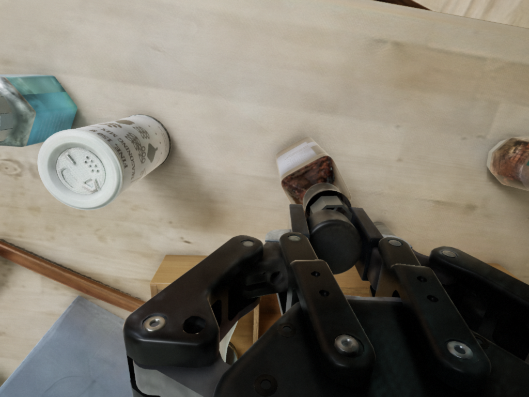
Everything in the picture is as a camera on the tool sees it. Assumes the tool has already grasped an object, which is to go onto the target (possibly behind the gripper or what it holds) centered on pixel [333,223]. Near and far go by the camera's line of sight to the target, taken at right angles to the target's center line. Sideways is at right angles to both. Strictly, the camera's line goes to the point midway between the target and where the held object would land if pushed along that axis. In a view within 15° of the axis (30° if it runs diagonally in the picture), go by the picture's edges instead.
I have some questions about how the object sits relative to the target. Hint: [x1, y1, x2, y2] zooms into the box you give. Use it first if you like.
[290, 190, 390, 290]
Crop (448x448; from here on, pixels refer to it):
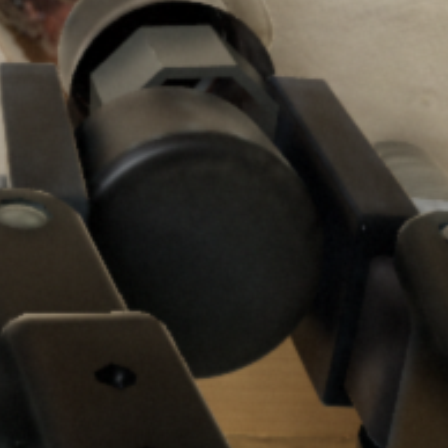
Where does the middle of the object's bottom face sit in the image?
[163, 197]
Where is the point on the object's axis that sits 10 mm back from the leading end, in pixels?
[180, 231]
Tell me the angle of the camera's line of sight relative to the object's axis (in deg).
24
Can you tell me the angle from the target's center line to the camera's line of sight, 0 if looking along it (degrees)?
27
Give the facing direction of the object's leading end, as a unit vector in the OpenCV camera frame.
[0.01, -0.25, 0.97]
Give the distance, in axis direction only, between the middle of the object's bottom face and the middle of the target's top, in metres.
0.0034
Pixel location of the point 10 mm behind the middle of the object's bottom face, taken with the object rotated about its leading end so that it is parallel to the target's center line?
[182, 238]
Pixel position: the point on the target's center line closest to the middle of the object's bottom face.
[203, 161]
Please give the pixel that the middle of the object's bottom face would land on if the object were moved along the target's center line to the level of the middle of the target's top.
[157, 184]
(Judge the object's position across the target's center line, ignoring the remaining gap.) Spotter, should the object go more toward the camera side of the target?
Yes
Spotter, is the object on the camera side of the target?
No
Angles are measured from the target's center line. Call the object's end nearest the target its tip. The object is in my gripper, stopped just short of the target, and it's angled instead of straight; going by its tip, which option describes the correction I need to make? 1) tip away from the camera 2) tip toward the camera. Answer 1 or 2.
2
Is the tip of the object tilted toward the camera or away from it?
away
